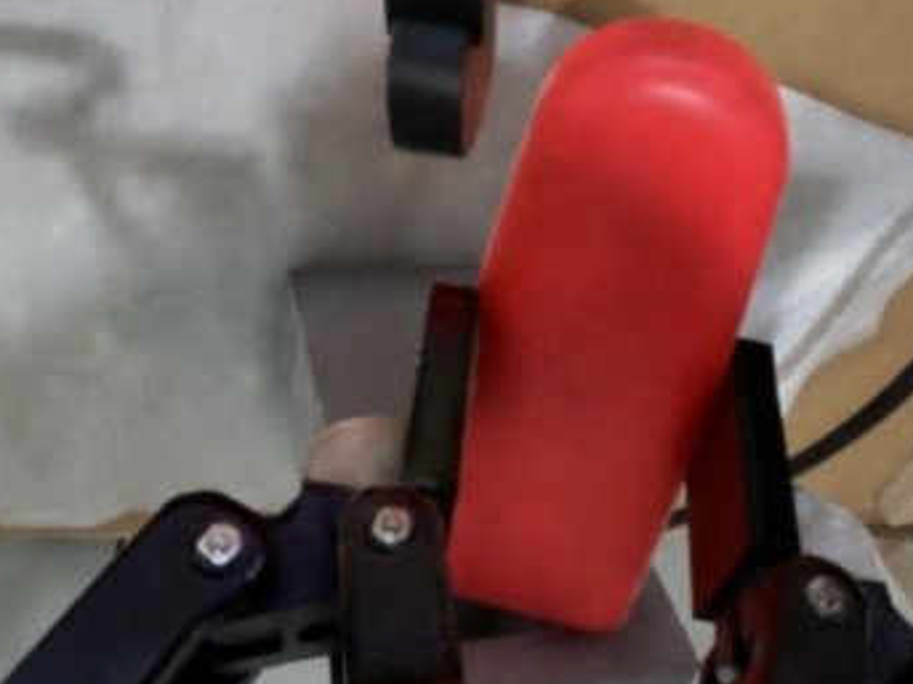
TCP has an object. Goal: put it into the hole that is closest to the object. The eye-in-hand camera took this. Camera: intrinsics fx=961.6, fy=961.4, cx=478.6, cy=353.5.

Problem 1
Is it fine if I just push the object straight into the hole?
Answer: No. Roll the object 28° counterclockwise, as seen from its back end. Then push it straight in.
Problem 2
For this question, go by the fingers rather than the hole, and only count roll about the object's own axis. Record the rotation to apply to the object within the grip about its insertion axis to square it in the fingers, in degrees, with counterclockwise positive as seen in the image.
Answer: +8°
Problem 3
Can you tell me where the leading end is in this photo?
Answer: [522, 567]
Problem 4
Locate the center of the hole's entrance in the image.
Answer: [517, 583]
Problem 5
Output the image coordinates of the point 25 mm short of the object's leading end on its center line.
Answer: [549, 479]
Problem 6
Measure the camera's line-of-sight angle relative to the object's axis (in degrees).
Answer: 39
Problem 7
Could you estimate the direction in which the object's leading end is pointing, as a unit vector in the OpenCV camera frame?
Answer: [-0.16, 0.76, 0.63]
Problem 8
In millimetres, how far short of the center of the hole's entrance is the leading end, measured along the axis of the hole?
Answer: 4.8 mm
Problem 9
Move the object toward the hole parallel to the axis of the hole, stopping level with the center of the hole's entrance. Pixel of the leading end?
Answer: [516, 582]
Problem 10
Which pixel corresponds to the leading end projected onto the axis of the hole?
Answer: [522, 568]
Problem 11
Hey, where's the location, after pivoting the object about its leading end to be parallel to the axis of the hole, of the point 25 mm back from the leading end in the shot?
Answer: [551, 482]
